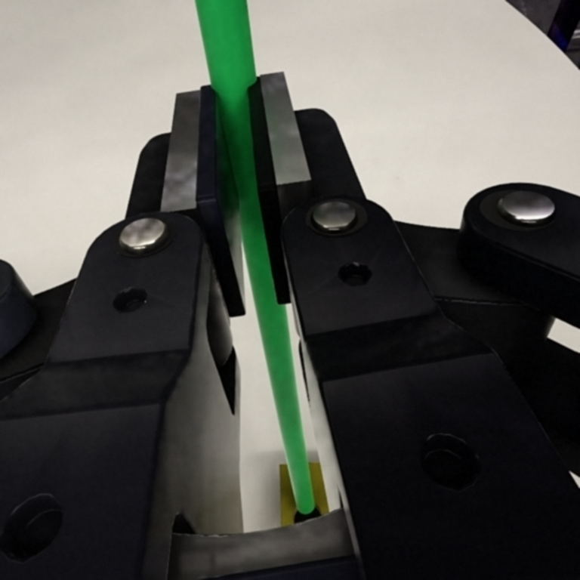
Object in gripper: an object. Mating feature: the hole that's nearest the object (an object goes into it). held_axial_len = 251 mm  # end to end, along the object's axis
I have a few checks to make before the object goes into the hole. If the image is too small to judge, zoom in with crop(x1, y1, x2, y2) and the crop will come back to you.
crop(240, 440, 340, 540)
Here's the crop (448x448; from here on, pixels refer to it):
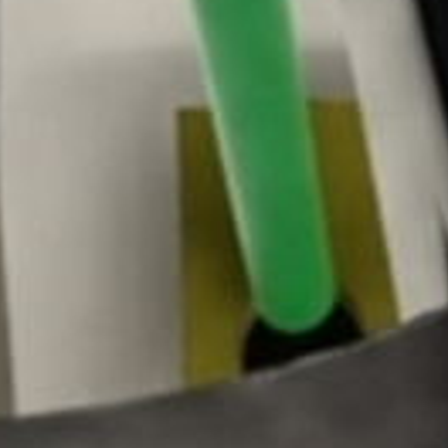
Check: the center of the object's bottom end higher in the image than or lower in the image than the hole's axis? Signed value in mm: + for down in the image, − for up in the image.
-4.0
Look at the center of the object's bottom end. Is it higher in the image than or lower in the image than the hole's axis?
Higher
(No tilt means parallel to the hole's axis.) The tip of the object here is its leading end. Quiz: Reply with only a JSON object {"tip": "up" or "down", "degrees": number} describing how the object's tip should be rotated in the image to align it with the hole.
{"tip": "up", "degrees": 15}
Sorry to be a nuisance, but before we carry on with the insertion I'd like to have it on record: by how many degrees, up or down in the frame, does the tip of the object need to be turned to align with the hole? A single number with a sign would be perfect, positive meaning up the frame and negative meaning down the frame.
+15°
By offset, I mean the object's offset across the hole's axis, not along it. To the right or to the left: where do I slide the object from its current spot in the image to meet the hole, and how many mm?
To the right, 0.6 mm
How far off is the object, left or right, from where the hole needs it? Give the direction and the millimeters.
0.6 mm left
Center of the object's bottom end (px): (294, 292)
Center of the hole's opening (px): (302, 341)
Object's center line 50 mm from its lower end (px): (255, 52)
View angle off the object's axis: 21°
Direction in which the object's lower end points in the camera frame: [0.09, 0.71, 0.70]
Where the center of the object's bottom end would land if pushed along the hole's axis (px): (295, 297)
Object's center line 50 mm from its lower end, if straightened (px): (282, 220)
